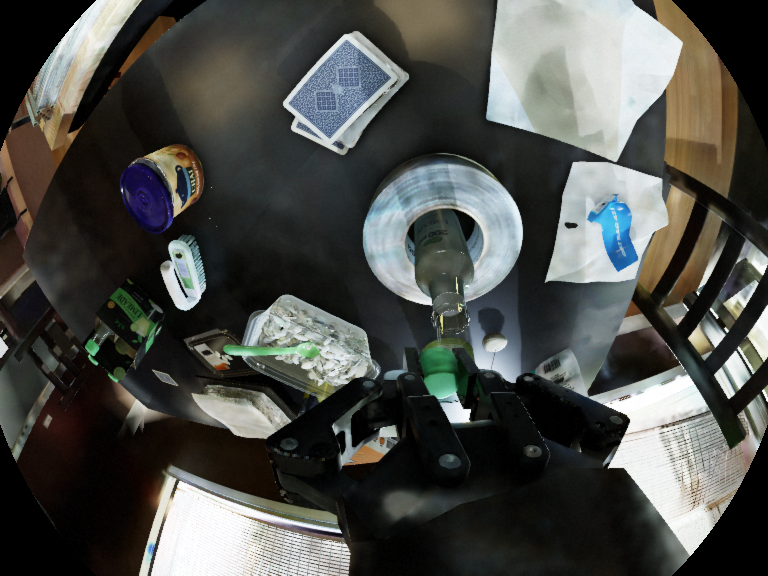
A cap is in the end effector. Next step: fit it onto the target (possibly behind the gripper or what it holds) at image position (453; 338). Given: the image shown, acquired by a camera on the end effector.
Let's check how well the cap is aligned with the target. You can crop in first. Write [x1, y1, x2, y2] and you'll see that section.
[370, 310, 480, 420]
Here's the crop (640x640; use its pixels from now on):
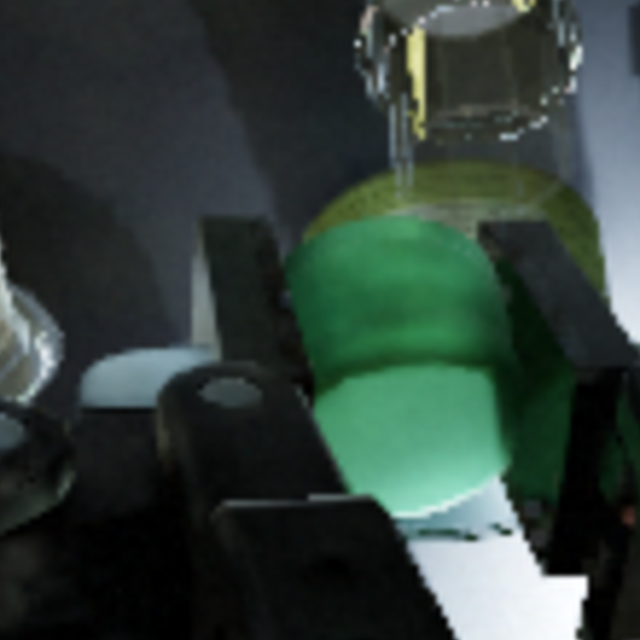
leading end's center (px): (377, 306)
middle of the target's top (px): (484, 166)
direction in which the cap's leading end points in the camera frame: [0.01, -0.48, 0.88]
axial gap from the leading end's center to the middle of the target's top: 14.9 mm
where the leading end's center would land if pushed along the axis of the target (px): (372, 195)
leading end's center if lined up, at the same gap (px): (496, 277)

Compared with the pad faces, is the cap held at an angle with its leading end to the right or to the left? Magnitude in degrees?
0.3 deg left

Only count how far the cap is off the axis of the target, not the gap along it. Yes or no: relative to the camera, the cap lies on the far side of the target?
Yes

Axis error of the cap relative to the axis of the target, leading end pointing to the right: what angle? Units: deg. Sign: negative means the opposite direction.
-6.4

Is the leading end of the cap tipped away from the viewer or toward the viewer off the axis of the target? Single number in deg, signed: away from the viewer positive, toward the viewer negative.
8.7

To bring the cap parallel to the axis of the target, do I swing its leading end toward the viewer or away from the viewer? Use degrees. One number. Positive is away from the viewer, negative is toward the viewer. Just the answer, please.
-8.7
